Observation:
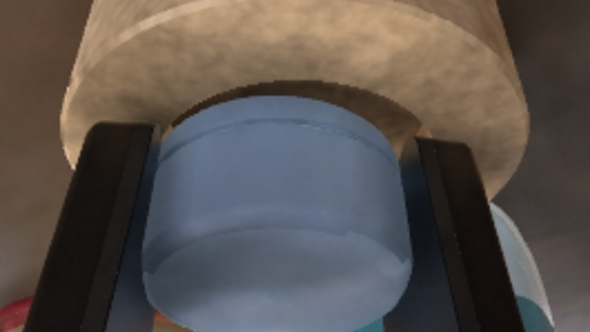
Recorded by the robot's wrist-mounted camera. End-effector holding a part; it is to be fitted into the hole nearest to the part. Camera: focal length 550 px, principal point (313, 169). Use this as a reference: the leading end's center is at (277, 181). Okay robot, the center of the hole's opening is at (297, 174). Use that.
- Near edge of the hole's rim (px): (301, 80)
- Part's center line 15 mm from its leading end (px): (277, 288)
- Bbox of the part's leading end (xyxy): [153, 92, 398, 244]
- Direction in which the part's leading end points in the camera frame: [-0.04, -0.78, 0.63]
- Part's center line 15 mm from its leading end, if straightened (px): (275, 294)
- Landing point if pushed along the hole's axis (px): (278, 167)
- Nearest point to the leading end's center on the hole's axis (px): (298, 188)
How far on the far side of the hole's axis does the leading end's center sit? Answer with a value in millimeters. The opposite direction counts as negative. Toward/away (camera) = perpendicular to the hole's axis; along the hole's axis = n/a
-2
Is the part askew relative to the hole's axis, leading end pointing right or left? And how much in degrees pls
Left, 1°
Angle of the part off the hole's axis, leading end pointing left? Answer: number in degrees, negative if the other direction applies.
1
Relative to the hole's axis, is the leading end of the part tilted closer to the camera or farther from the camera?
Farther
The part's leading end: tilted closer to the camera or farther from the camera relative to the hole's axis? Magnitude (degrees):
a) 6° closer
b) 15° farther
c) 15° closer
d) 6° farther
d
